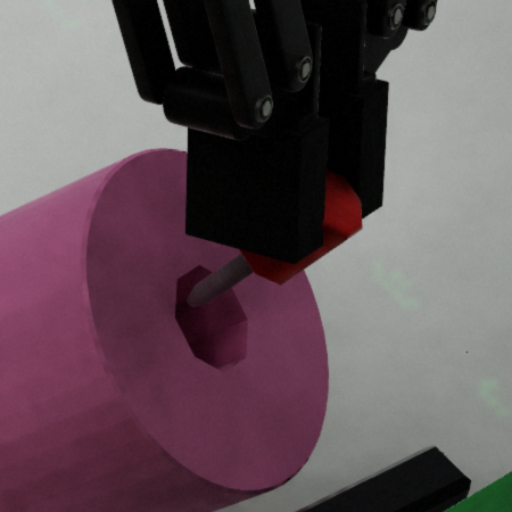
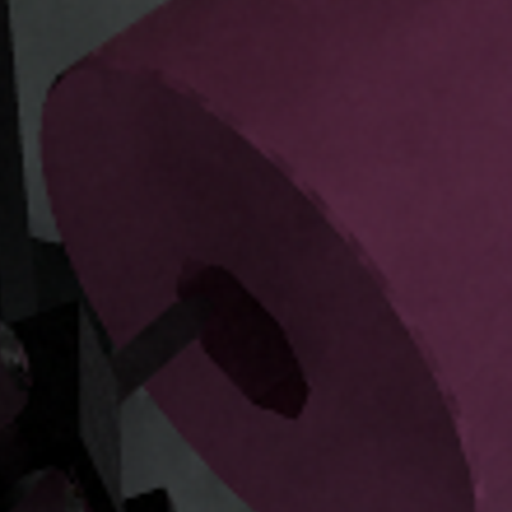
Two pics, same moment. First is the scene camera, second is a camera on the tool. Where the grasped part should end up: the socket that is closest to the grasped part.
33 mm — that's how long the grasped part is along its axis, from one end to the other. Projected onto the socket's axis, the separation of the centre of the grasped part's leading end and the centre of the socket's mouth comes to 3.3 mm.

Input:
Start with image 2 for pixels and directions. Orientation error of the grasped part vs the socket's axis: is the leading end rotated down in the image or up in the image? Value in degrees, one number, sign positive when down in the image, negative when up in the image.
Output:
-4
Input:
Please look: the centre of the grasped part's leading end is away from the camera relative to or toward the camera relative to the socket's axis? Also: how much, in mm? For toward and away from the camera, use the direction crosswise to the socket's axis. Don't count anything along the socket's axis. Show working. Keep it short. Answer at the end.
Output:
Image 2: leading end at (208, 299), socket at (240, 338)
Image 1: leading end at (189, 302), socket at (211, 318)
Let g be the gap along the axis, d the offset away from image 2's camera, and s the offset downward in image 2
s ≈ -4.2 mm
In image 2 it looks 0.2 mm out along the axis: 0.92 g + 0.39 d = 0.2
In image 1 it looks -3.4 mm across the axis (down is positive): 0.79 d - 0.61 s = -3.4
Solving: g = 3.4 mm, d = -7.5 mm
Answer: Toward, 7.5 mm
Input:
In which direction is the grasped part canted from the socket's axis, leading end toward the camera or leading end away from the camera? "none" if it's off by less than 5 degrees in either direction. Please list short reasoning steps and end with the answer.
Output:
If it were straight, the grasped part would be seen about 67° from end-on
It's seen about 58° from end-on
Its tail end leans 67 - 58 = 9° toward the camera, so its leading end points away from the camera
Answer: Away
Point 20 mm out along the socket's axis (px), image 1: (311, 277)
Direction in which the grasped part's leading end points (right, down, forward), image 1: [-0.64, 0.43, 0.64]
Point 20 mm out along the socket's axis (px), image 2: (61, 474)
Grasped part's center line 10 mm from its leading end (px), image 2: (127, 370)
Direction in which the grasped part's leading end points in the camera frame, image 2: [0.69, -0.54, 0.48]
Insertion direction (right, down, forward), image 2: [0.78, -0.54, 0.33]
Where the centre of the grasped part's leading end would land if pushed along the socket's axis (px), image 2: (238, 277)
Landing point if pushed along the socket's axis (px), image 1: (173, 309)
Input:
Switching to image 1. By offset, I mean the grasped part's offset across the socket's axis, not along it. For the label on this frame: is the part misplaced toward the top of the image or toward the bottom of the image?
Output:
Top
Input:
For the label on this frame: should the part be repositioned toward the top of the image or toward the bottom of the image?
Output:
Bottom
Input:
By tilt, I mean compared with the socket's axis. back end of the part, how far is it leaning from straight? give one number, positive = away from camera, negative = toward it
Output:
-2°
